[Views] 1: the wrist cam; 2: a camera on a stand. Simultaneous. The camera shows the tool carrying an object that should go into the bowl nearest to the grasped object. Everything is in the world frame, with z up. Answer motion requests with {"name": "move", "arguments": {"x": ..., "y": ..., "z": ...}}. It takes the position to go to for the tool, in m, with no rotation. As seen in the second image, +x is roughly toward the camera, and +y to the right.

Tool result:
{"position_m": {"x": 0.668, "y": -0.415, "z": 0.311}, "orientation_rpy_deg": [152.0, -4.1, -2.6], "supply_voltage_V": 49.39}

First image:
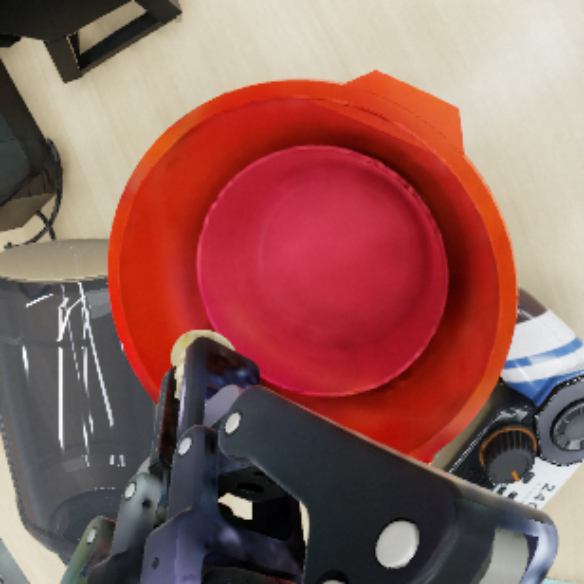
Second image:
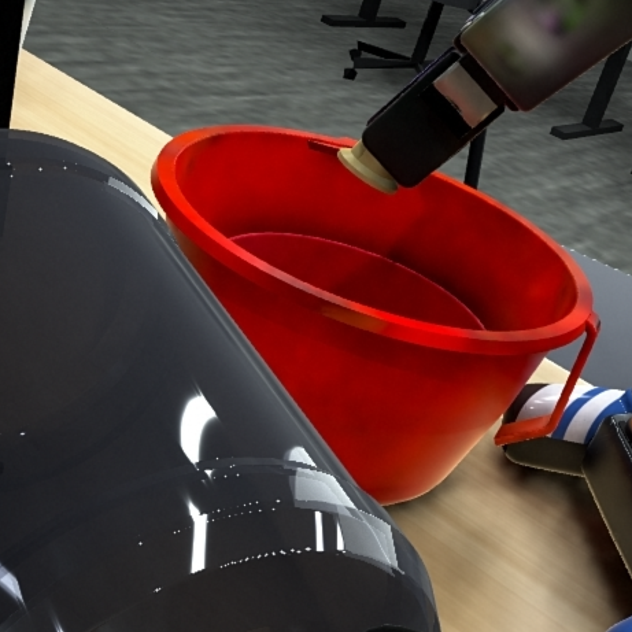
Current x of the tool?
0.668 m
